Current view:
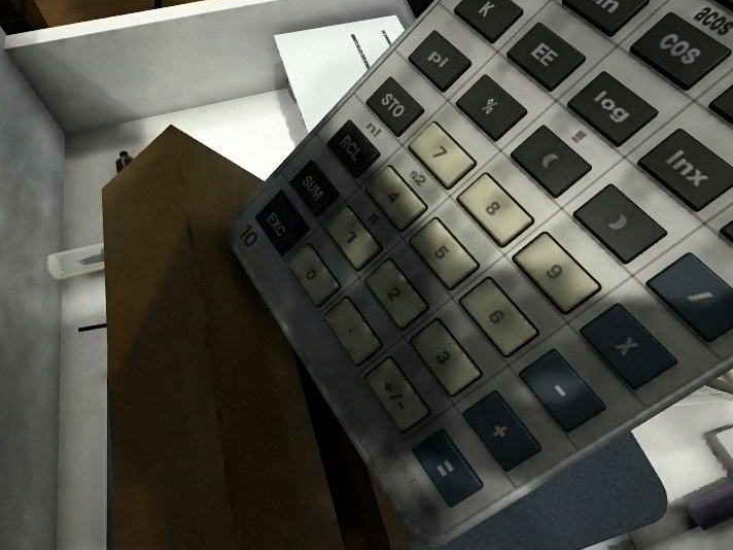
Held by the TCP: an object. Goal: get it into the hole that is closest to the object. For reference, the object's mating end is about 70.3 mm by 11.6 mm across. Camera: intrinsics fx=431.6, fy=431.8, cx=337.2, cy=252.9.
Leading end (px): (318,364)
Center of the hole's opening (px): (319,372)
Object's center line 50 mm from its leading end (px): (527,184)
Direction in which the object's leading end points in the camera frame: [-0.70, 0.66, 0.28]
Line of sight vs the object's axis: 62°
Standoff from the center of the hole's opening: 7 mm
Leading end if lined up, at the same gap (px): (345,359)
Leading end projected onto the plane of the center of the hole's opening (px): (290,378)
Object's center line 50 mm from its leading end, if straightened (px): (568,232)
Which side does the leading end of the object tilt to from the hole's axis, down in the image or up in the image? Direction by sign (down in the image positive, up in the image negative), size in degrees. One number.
11
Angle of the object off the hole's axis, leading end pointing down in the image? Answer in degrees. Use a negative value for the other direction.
11
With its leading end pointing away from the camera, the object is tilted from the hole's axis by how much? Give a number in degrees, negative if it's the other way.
-2
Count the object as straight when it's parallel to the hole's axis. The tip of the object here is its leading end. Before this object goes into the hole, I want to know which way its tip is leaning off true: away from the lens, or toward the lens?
Toward the lens
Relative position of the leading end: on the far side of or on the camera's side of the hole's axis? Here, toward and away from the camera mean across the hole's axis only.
Camera's side
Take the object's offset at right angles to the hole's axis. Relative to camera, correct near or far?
Far
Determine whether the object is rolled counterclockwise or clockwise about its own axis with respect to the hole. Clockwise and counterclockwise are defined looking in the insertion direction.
Counterclockwise
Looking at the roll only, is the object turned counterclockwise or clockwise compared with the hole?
Counterclockwise
